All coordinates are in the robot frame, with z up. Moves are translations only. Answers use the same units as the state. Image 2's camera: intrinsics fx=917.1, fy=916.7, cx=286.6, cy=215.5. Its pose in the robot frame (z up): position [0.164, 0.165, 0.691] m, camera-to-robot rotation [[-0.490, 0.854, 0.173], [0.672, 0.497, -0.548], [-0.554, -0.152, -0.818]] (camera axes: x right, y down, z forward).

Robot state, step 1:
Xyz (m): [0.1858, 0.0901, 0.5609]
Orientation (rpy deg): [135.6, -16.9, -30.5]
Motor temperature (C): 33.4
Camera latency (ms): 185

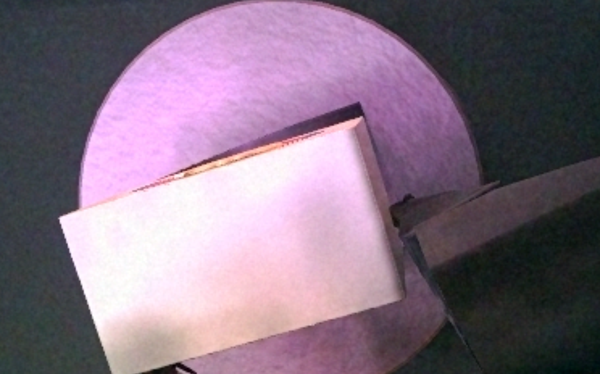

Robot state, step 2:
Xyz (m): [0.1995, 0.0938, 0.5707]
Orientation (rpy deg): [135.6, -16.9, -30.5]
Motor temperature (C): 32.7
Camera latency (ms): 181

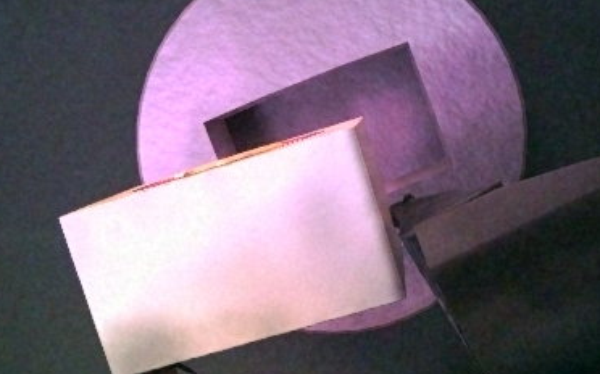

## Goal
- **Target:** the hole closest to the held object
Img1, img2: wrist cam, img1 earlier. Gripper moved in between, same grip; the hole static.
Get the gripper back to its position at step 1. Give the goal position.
[0.1858, 0.0901, 0.5609]
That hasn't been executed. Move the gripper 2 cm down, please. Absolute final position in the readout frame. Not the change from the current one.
[0.1995, 0.0938, 0.5507]
